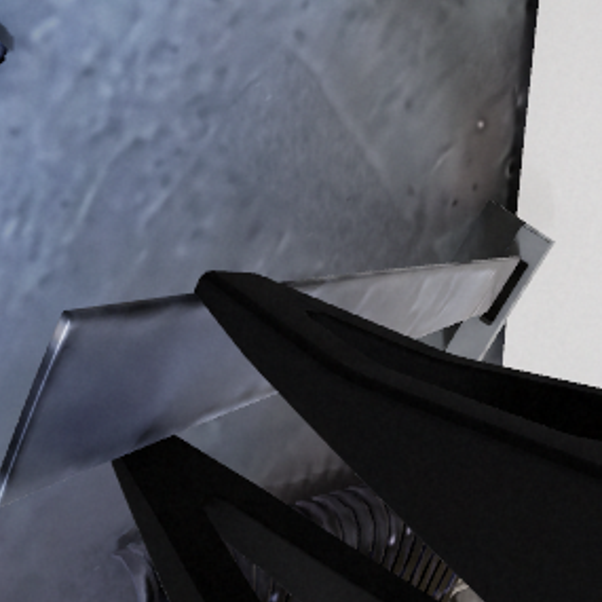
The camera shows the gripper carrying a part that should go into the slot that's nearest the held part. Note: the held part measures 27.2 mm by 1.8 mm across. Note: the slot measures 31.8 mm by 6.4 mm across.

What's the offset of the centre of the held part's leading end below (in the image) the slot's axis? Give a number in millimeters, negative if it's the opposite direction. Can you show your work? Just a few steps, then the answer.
Leading end at [502, 284], slot at [503, 291]
Gap along the axis ≈ 0.6 mm
Pushed straight in, it lands at [502, 283]
Its miss has a component of 7.7 px up in the image
Scale that way ≈ 2.34 px/mm
Offset = 7.7 / 2.34 = 3.3 mm
=> -3.3
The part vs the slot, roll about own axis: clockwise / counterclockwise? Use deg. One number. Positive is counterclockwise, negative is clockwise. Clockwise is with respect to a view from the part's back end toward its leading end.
-1
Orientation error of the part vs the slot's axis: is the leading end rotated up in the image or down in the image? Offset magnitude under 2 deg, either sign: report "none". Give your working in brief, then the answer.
Leading end at [502, 284]
50 mm back along its center line: [477, 290]
If it were straight, that would be at [486, 291]
The difference has a component of 1.7 px up in the image
At about 2.69 px/mm, that's 1.7 / 2.69 = 0.6 mm
Its back end leans asin(0.6 / 50) = 1° that way, so its leading end points down in the image
=> none
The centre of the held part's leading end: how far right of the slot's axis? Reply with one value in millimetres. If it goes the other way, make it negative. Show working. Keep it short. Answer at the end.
Leading end at [502, 284], slot at [503, 291]
Gap along the axis ≈ 0.6 mm
Pushed straight in, it lands at [502, 283]
Its miss has a component of 0.5 px left
Scale that way ≈ 2.33 px/mm
Offset = 0.5 / 2.33 = 0.2 mm
=> -0.2
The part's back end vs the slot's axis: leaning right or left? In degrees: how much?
Left, 4 deg
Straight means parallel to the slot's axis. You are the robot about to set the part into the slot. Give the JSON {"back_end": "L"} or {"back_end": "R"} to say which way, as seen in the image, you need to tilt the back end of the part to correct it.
{"back_end": "R"}
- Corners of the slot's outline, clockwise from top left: [516, 256], [529, 264], [490, 326], [477, 318]
